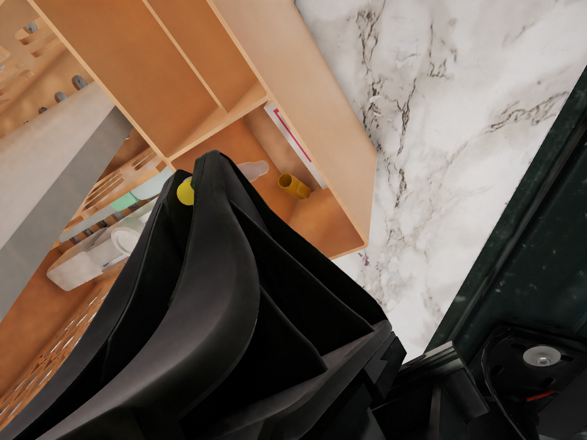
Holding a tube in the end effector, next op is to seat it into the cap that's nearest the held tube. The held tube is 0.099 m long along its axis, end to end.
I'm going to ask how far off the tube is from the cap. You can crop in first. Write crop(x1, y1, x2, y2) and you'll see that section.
crop(210, 120, 310, 220)
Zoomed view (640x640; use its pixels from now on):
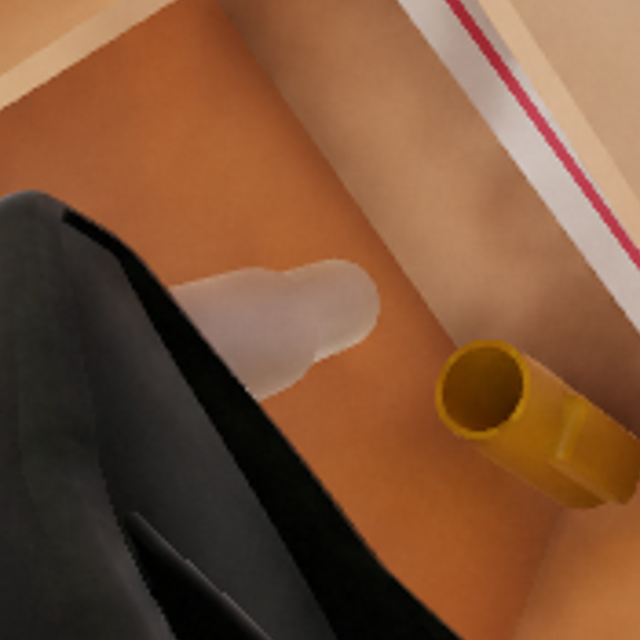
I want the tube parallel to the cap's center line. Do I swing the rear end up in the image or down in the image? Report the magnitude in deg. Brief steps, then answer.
Leading end at (336, 303)
30 mm back along its center line: (243, 336)
If it were straight, that would be at (161, 182)
The difference has a component of 150.4 px down in the image
At about 12.81 px/mm, that's 150.4 / 12.81 = 11.7 mm
Its rear end leans asin(11.7 / 30) = 23° that way, so its leading end points up in the image
=> Up, 23°
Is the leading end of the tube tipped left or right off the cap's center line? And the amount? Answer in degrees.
Left, 11°
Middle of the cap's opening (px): (482, 388)
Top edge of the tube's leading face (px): (332, 258)
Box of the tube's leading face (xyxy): [293, 259, 379, 347]
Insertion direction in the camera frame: [0.36, 0.18, 0.91]
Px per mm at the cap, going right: 9.9
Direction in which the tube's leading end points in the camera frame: [0.15, -0.21, 0.97]
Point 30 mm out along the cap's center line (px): (344, 291)
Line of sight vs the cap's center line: 28°
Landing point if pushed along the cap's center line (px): (451, 383)
